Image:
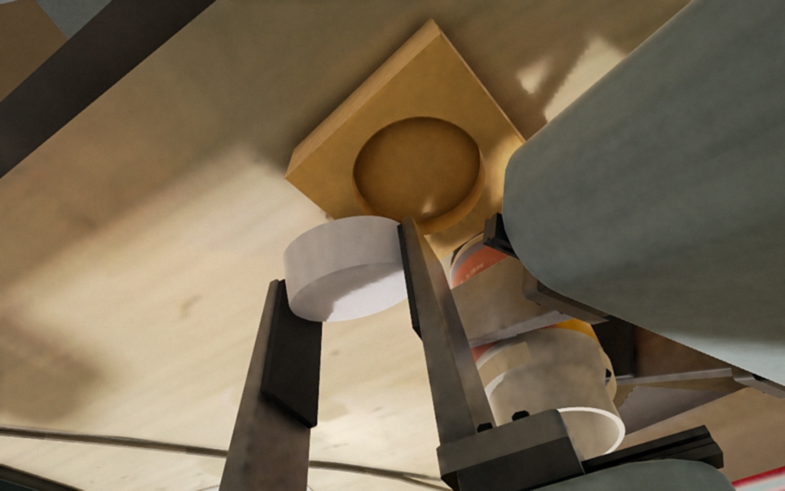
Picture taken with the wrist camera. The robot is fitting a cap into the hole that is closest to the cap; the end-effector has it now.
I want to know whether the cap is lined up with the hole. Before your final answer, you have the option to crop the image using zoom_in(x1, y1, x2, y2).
zoom_in(100, 0, 560, 460)
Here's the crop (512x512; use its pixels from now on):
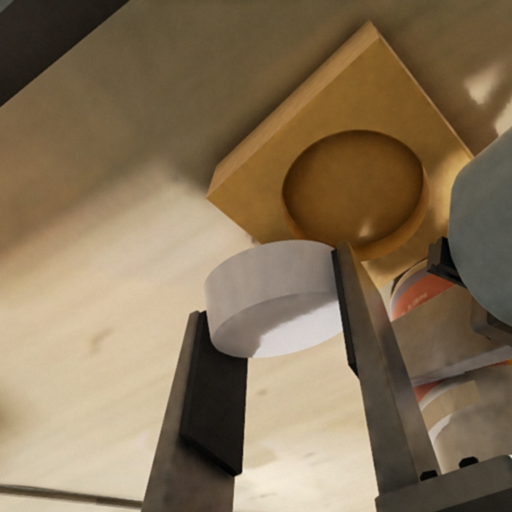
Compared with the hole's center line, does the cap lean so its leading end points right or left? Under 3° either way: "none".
left
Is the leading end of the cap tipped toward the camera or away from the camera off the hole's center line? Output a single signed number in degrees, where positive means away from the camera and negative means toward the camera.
-24
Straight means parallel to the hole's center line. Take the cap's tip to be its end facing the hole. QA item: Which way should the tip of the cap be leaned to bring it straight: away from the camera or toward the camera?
The tip should be leaned 24° away from the camera.
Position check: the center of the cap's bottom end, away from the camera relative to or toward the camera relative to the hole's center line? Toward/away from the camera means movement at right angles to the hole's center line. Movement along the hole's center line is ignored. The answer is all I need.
away
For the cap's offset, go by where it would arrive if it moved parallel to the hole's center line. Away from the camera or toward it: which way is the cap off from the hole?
away
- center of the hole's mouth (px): [355, 201]
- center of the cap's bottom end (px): [275, 280]
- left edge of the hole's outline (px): [280, 204]
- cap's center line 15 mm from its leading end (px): [284, 317]
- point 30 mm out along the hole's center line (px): [363, 247]
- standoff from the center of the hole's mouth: 15.7 mm
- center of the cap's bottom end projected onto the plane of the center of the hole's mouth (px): [277, 256]
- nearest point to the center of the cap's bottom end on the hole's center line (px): [359, 224]
